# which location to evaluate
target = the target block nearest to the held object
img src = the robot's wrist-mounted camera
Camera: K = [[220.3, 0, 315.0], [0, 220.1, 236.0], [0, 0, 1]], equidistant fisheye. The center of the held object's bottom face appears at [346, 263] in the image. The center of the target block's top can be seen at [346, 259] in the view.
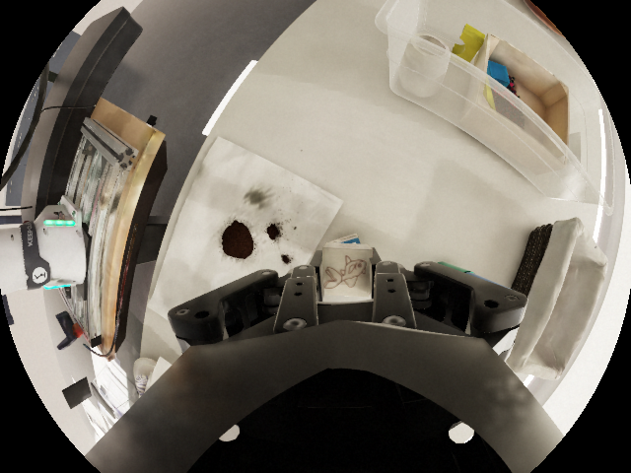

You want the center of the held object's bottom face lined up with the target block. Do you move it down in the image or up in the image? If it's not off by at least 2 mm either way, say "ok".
ok

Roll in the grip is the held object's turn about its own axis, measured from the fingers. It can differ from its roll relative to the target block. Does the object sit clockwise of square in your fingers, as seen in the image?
Yes

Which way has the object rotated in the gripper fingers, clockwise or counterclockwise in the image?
Clockwise

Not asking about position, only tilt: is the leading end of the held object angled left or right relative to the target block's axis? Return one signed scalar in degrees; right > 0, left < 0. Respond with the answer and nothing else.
0

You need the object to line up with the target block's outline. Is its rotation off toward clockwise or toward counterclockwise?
It's off toward clockwise.

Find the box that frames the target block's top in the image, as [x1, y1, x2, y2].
[323, 237, 368, 281]

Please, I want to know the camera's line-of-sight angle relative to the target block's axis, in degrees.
9°

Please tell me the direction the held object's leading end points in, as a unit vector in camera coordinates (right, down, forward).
[0.13, -0.08, 0.99]

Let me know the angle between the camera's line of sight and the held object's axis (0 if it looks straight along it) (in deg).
11°

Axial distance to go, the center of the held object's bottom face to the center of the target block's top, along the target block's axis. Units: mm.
Hard to tell when looking along the axis: probably 10 to 28 mm. A look from the side would help.

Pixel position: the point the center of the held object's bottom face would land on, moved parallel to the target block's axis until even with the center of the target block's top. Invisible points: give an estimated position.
[346, 259]
